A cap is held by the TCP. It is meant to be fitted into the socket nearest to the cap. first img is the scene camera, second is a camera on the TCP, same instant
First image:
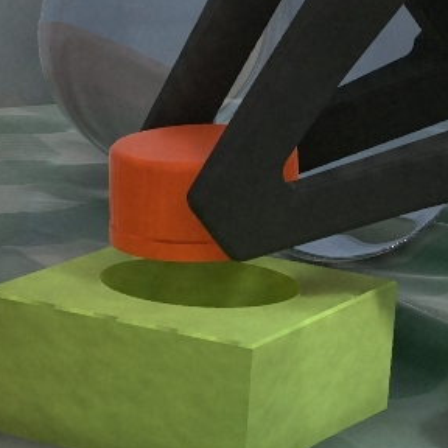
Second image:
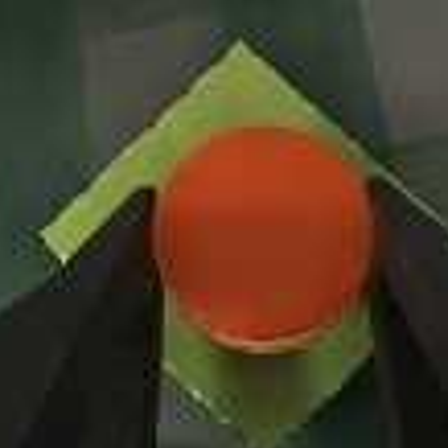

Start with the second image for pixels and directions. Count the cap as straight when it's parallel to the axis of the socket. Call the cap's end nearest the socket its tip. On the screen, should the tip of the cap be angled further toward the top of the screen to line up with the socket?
Yes

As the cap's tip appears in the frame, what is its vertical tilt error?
Tip tilted down
